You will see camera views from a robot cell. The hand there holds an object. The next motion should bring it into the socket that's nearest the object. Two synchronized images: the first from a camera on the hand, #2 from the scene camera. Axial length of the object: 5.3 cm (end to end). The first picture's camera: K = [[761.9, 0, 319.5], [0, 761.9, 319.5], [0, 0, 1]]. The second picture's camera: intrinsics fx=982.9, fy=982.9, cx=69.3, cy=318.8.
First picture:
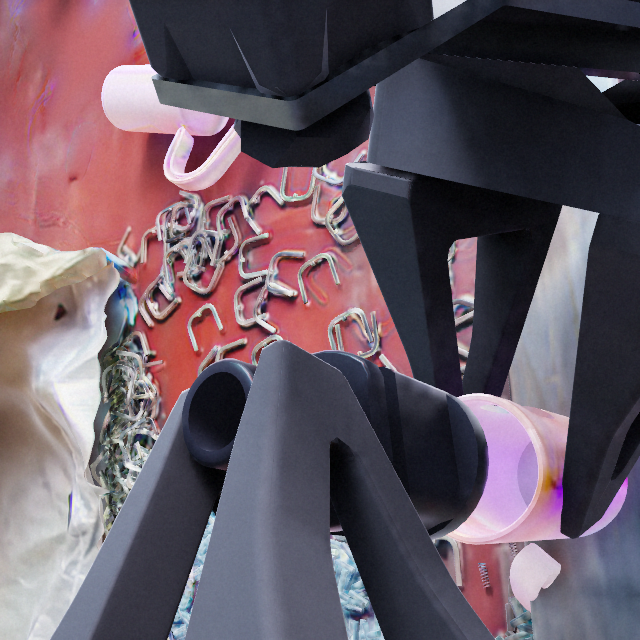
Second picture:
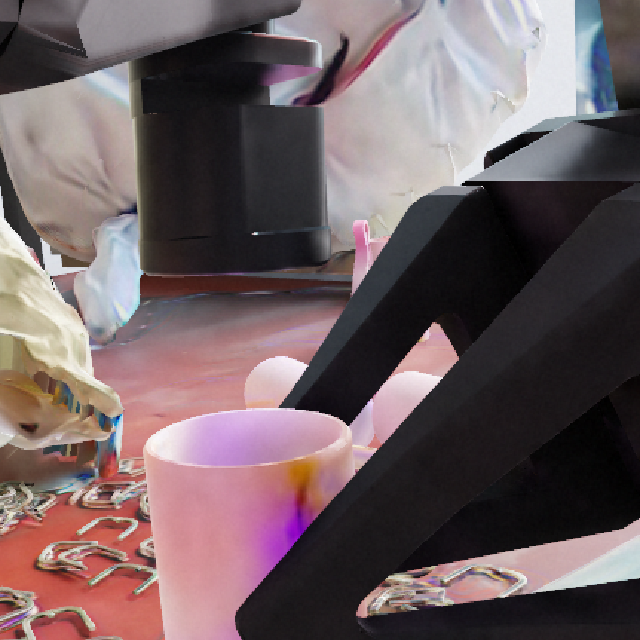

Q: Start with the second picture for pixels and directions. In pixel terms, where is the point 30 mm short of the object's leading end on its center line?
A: (223, 57)
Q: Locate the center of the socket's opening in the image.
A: (245, 435)
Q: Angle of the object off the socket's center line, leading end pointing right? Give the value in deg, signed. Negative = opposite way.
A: -3
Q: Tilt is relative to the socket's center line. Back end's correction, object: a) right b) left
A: b
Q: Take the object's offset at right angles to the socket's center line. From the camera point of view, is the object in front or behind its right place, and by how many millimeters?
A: In front, 2.1 mm
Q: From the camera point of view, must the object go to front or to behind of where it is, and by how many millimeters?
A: To behind, 2.1 mm
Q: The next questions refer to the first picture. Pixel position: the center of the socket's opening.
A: (472, 467)
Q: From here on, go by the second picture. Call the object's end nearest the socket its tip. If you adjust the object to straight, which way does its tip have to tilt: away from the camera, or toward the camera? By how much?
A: Away from the camera, 4 degrees
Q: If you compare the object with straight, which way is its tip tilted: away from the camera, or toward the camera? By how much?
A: Toward the camera, 4 degrees
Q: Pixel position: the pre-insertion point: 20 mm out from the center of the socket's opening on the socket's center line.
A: (231, 305)
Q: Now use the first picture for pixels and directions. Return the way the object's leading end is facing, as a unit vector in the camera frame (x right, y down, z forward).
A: [0.61, 0.27, 0.75]
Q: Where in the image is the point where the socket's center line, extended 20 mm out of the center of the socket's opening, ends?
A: (426, 462)
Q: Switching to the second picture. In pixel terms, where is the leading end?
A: (234, 268)
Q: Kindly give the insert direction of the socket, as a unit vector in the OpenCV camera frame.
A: [0.13, 0.98, 0.15]
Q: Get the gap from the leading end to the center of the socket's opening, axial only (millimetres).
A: 25.7 mm
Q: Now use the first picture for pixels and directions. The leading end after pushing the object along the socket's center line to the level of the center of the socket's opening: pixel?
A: (482, 469)
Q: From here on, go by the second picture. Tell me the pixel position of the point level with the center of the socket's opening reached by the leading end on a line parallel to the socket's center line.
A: (251, 439)
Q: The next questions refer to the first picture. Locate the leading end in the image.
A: (421, 463)
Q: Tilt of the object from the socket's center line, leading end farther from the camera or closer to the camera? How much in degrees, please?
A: Closer, 2 degrees
